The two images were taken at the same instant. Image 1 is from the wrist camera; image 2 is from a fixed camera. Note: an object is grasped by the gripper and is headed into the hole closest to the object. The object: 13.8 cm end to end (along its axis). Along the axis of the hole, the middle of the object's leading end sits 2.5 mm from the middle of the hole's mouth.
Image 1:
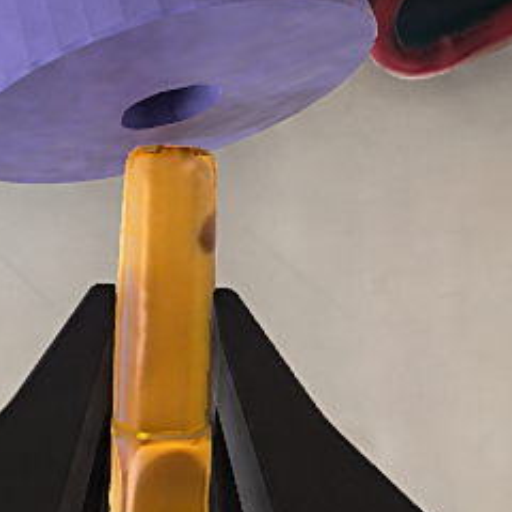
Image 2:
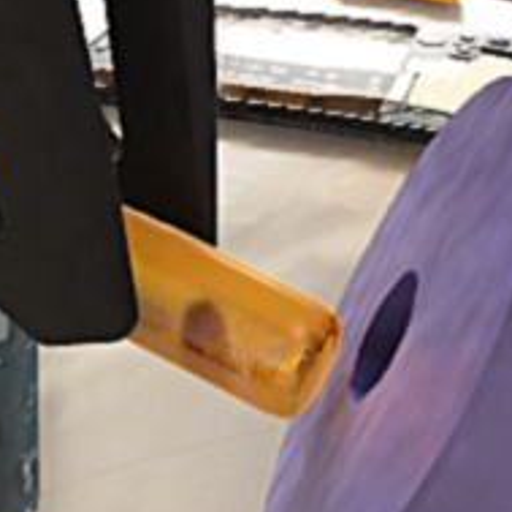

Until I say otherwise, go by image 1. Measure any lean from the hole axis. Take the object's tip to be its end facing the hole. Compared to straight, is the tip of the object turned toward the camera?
Yes

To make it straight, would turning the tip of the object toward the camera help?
No

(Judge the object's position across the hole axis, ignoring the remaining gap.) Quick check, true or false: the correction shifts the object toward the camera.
True

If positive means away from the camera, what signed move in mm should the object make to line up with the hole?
-8.4 mm

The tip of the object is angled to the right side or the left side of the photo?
It is angled to the right side.

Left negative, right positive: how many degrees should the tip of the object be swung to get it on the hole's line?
-19°

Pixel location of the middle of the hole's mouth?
(170, 107)

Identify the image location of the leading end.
(172, 145)

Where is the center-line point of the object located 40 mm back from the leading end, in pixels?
(159, 459)

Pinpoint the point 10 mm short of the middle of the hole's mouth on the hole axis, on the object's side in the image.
(193, 181)

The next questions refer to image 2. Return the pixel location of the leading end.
(322, 373)

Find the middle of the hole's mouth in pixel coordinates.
(382, 336)

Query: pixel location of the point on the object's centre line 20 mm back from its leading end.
(160, 289)

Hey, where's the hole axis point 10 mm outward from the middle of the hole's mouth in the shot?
(287, 290)

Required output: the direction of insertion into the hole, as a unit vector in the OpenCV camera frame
[0.91, 0.41, -0.01]

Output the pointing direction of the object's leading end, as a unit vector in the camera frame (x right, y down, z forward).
[0.79, 0.47, -0.39]

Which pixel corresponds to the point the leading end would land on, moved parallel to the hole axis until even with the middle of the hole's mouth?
(343, 383)

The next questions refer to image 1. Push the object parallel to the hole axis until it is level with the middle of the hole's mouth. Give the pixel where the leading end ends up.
(167, 129)
